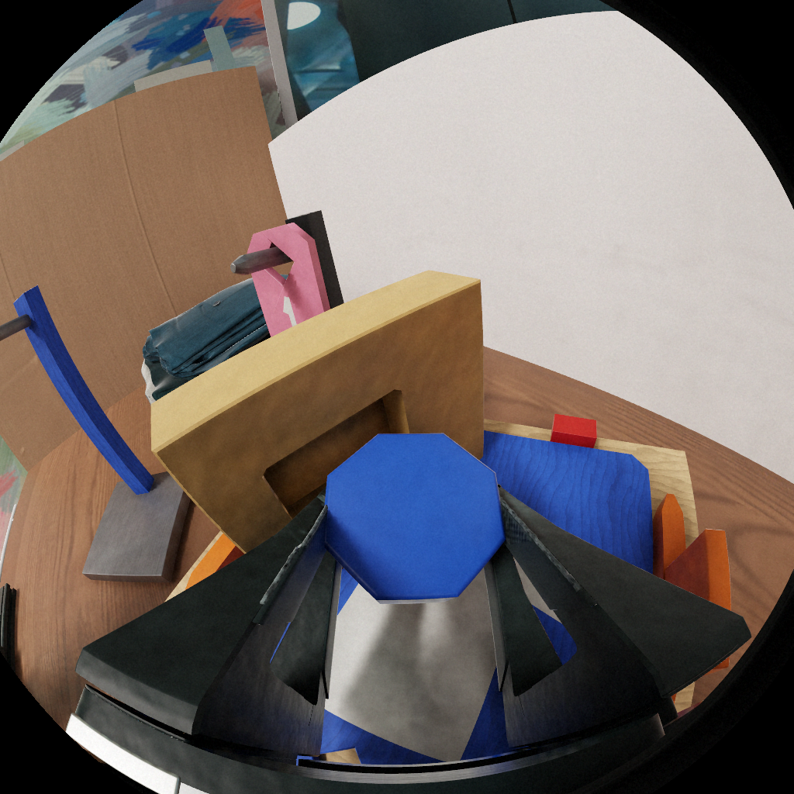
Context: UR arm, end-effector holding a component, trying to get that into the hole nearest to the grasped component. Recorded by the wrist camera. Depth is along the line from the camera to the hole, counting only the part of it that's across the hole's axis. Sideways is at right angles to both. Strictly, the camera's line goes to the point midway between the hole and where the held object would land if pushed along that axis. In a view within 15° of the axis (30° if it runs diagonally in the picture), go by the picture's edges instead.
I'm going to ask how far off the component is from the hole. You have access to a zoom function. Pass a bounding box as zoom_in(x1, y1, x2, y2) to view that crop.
zoom_in(210, 260, 540, 590)
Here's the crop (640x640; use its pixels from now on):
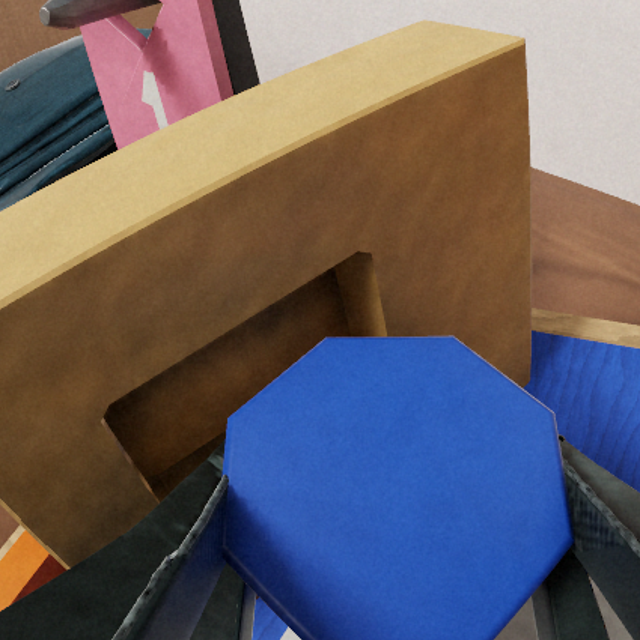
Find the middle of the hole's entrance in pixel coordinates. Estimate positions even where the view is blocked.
x=268, y=394
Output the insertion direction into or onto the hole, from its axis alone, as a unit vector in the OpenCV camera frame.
[-0.62, -0.38, 0.68]
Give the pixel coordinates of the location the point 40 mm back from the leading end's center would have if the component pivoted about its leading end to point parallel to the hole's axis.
x=475, y=587
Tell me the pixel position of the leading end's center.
x=286, y=412
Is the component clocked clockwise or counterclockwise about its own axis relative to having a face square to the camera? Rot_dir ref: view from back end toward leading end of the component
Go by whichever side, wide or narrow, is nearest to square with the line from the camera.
Clockwise
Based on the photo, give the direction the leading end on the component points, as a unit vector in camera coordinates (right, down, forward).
[-0.72, -0.55, 0.43]
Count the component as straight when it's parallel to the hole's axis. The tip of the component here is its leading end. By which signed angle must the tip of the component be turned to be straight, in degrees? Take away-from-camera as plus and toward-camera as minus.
+18°
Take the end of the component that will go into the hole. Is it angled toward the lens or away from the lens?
Toward the lens
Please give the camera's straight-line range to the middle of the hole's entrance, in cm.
10.0 cm
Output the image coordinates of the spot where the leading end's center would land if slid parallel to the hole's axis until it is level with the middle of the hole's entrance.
x=268, y=395
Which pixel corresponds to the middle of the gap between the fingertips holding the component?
x=387, y=463
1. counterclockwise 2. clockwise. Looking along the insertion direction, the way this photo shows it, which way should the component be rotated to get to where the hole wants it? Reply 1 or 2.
2
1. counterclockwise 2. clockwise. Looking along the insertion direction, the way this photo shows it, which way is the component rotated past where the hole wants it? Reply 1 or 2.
1
